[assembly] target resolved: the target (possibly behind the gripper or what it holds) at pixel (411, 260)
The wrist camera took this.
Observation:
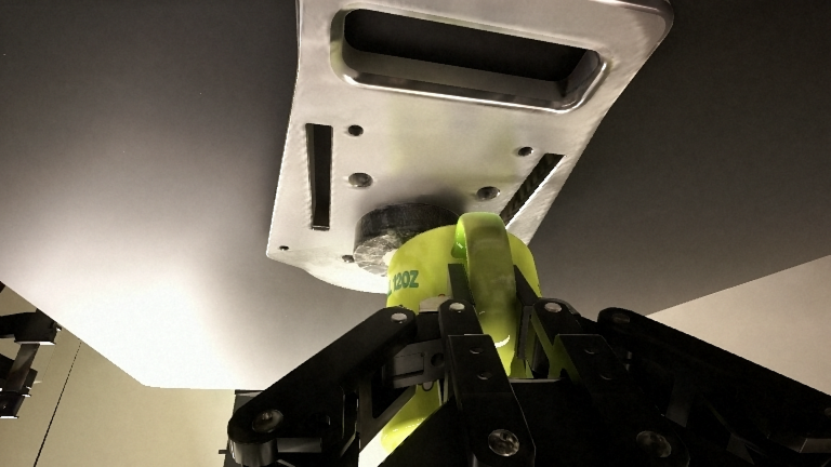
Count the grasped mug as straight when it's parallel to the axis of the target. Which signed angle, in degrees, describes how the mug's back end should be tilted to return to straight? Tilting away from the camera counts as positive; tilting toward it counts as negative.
+14°
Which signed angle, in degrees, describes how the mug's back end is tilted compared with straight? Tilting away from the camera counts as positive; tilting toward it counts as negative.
-14°
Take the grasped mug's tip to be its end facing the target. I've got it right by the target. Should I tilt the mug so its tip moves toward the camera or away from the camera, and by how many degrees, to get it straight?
Tip toward the camera, 14°
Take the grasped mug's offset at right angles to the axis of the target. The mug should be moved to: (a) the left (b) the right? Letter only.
a
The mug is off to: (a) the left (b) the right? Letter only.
b
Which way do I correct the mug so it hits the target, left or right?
left
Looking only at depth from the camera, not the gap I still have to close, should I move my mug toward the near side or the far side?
Toward the far side.
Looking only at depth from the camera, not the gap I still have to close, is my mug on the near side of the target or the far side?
It's on the near side.
